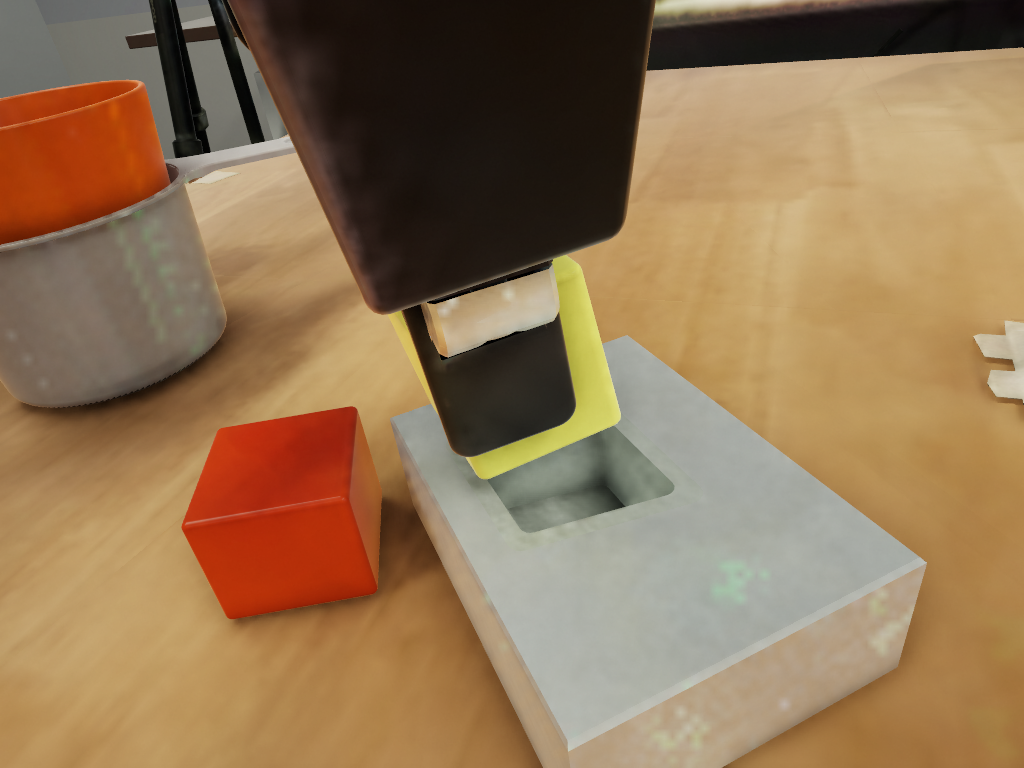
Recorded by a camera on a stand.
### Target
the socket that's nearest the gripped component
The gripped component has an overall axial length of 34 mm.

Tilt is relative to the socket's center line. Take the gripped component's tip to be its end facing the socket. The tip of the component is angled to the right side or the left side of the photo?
It is angled to the right side.
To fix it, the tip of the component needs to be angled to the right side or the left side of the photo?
It needs to be angled to the left side.
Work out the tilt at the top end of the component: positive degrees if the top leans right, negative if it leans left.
-9°
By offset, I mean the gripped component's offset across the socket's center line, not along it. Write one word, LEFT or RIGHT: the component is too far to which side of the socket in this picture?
LEFT
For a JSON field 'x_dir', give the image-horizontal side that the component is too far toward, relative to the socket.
left
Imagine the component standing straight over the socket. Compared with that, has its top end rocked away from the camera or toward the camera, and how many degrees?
Toward the camera, 6 degrees.
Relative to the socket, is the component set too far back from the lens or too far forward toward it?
Too far back from the lens, 6.4 mm.
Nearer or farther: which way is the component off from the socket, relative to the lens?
Farther
